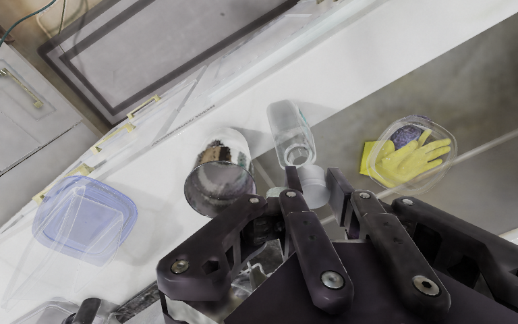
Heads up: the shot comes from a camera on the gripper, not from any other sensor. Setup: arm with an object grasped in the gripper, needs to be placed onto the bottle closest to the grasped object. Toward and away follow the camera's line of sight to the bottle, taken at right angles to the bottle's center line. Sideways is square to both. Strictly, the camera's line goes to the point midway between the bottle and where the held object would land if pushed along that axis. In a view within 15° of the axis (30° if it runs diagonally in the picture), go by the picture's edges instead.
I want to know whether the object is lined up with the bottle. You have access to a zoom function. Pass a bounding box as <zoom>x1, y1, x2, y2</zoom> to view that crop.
<zoom>250, 100, 360, 210</zoom>
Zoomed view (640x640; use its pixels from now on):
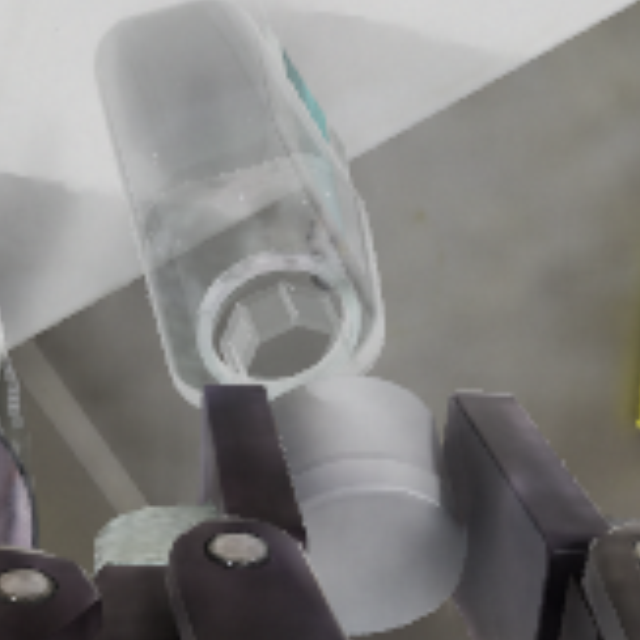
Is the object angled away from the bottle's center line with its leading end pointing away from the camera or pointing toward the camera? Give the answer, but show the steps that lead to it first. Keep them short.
Leading end at (338, 448)
10 mm back along its center line: (350, 509)
If it were straight, that would be at (358, 498)
The difference has a component of 8.2 px away from the camera
At about 7.06 px/mm, that's 8.2 / 7.06 = 1.2 mm
Its back end leans asin(1.2 / 10) = 7° that way, so its leading end points toward the camera
Answer: toward
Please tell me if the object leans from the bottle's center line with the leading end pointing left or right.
right
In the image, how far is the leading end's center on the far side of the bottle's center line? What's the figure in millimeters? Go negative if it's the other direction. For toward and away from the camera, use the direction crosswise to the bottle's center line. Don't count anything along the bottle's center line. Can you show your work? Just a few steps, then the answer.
Leading end at (338, 448), bottle at (297, 373)
Gap along the axis ≈ 32.7 mm
Pushed straight on, it lands at (282, 317)
Its miss has a component of 57.8 px toward the camera
Scale that way ≈ 6.12 px/mm
Offset = 57.8 / 6.12 = 9.4 mm
Answer: -9.4
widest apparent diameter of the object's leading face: 199 px
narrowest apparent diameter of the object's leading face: 142 px
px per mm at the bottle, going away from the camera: 6.0
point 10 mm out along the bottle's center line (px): (312, 411)
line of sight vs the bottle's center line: 33 degrees
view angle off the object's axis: 44 degrees
